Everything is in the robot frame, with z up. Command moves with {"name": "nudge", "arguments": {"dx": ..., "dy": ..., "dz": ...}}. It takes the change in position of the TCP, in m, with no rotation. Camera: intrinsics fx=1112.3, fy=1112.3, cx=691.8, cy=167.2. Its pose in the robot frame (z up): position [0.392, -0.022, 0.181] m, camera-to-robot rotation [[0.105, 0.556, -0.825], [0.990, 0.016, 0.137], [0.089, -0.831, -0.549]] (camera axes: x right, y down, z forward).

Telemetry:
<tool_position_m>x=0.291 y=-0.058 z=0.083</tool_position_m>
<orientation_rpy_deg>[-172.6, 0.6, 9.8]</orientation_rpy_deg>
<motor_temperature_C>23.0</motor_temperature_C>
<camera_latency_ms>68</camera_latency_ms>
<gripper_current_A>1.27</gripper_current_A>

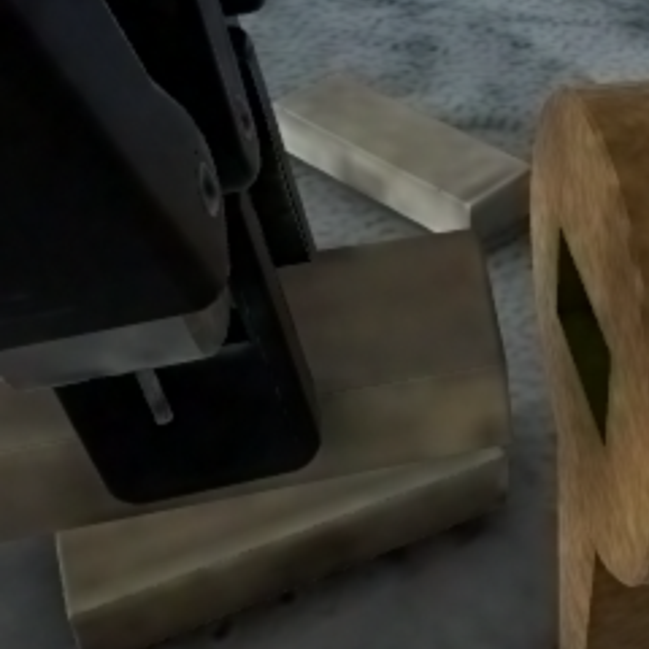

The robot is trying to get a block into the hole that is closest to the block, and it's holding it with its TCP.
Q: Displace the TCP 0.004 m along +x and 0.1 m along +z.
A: {"name": "nudge", "arguments": {"dx": 0.004, "dy": 0.000, "dz": 0.100}}
